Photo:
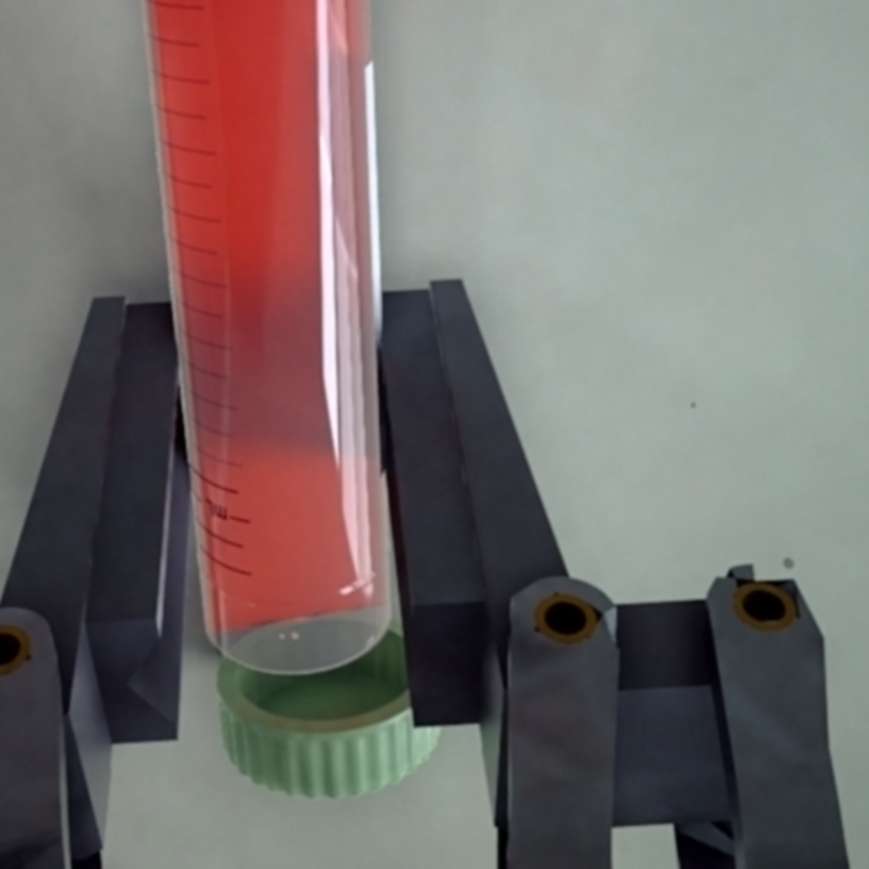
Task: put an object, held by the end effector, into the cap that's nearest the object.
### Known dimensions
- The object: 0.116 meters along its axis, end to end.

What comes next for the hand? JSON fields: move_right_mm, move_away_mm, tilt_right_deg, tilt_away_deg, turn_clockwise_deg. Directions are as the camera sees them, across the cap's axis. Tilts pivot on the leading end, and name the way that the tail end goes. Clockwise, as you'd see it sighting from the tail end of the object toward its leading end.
{"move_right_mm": 3.7, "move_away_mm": 4.4, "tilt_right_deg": -1, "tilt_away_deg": 7, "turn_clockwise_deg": 0}
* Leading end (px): [298, 616]
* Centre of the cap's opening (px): [327, 667]
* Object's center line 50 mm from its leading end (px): [277, 308]
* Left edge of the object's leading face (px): [205, 623]
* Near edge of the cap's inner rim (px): [332, 721]
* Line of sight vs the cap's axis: 58°
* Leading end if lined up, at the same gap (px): [322, 599]
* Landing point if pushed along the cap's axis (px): [303, 685]
